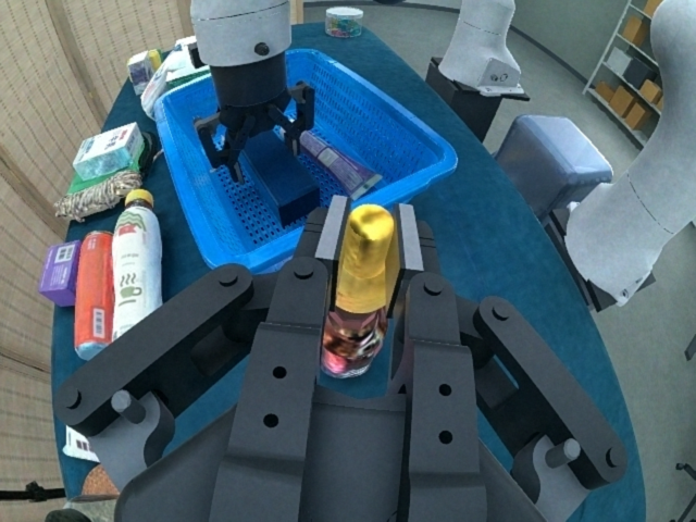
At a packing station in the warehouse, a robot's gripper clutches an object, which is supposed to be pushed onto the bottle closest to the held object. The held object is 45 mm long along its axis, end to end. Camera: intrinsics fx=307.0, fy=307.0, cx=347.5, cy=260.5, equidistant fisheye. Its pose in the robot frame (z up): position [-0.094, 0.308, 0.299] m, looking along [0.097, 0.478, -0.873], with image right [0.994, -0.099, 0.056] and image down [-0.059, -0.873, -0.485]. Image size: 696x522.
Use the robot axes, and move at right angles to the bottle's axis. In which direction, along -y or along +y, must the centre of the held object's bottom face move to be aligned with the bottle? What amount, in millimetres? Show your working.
Move right ≈ -0.4 mm, along [0.96, -0.29, 0.00]
Move farther from the camera ≈ 4.9 mm, along [0.29, 0.96, 0.00]
y: -0.4 × -0.29 + 4.9 × 0.96 = 4.8 mm
Final answer: 4.8 mm +y

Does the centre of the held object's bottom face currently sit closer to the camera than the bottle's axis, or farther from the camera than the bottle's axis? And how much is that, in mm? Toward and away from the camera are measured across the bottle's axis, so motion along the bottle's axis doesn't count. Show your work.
Leading end at [359, 278], bottle at [354, 299]
Gap along the axis ≈ 38.7 mm
Pushed straight on, it lands at [353, 307]
Its miss has a component of 7.8 px closer to the camera
Scale that way ≈ 1.59 px/mm
Offset = 7.8 / 1.59 = 4.9 mm
Final answer: 4.9 mm closer

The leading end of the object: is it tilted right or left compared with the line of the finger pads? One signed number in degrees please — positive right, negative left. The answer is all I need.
-1

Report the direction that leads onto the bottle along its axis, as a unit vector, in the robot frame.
[0.00, 0.00, -1.00]

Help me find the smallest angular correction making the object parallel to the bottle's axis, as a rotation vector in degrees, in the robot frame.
[0, 0, 0]

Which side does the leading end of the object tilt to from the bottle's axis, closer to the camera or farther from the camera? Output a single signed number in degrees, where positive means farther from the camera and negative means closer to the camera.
0

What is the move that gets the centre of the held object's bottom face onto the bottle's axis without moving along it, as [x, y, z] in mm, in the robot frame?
[1.0, 4.8, 0.0]

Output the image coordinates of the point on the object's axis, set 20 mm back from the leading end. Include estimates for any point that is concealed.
[363, 257]

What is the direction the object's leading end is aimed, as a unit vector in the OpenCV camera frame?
[-0.06, 0.48, 0.87]

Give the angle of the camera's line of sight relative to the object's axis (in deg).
26
